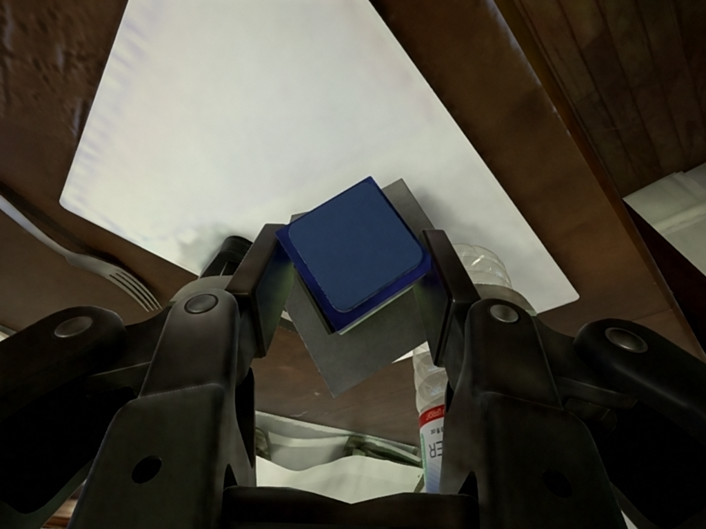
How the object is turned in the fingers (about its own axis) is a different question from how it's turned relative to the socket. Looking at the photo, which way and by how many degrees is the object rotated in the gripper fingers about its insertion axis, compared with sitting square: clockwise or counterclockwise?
counterclockwise, 35.2°

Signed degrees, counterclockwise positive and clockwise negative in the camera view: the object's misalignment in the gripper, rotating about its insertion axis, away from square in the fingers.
35.2°

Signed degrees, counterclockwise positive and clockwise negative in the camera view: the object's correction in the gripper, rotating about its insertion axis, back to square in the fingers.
-35.2°

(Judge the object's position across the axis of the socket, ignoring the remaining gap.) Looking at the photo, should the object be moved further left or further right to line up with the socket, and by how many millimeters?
Further left, 3.2 mm

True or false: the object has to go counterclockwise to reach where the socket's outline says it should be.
False.

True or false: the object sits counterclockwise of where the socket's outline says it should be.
True.

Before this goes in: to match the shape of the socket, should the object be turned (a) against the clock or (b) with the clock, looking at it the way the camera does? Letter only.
b

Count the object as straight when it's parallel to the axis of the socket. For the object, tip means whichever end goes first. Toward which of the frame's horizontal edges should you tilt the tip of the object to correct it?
Toward the top edge

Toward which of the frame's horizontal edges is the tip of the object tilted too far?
Toward the bottom edge
